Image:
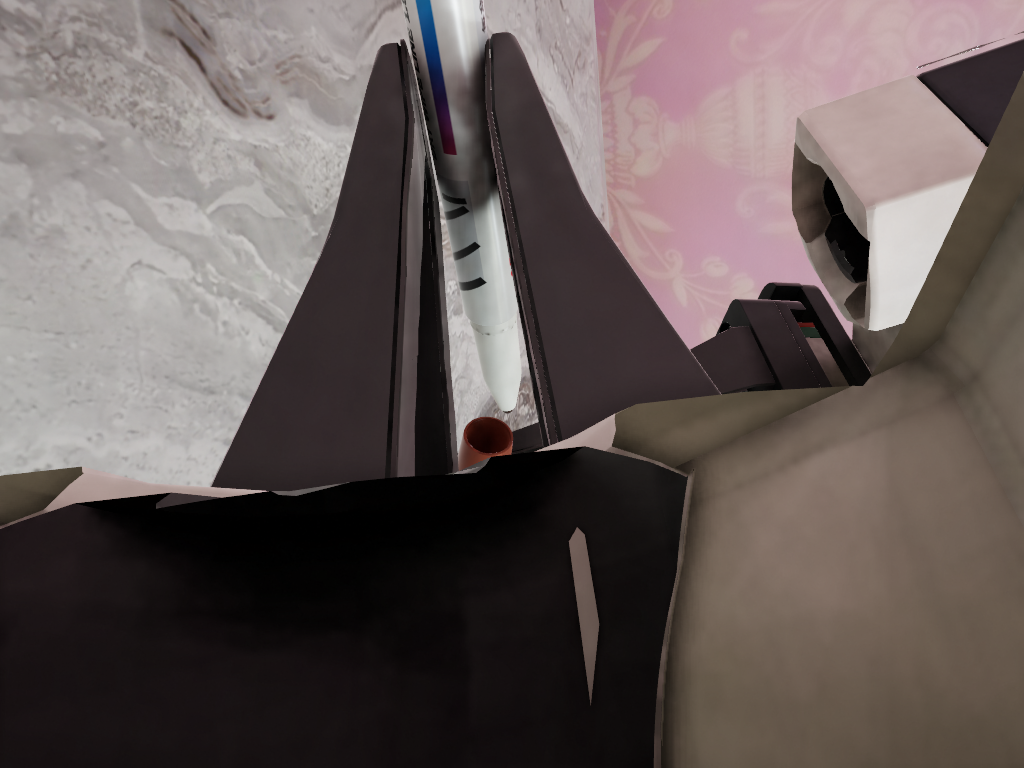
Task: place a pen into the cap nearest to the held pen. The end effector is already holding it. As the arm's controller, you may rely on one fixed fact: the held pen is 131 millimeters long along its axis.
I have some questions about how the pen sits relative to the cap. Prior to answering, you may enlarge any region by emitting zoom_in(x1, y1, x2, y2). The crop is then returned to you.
zoom_in(430, 320, 600, 490)
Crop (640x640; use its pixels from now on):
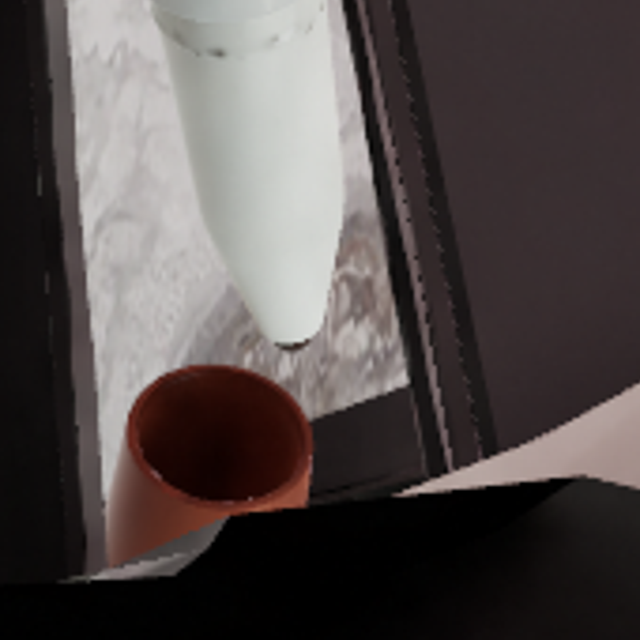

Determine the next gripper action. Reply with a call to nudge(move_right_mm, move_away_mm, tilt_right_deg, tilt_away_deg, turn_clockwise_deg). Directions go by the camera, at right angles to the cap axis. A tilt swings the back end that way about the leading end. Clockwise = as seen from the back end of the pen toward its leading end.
nudge(-3.1, -3.4, 13, 6, 0)

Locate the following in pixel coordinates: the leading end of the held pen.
(294, 345)

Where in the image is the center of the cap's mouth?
(220, 434)

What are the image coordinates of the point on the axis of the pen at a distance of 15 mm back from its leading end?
(267, 173)

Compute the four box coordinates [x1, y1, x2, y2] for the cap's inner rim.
[138, 371, 301, 499]

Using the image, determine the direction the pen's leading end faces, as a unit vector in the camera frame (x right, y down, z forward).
[0.09, 0.63, 0.77]

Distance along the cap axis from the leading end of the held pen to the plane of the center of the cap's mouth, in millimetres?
4.9 mm

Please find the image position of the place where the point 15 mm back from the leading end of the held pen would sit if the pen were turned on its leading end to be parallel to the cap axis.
(334, 160)

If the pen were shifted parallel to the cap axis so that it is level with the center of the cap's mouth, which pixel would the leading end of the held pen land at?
(282, 400)

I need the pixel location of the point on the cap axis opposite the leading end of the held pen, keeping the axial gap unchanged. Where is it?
(231, 379)
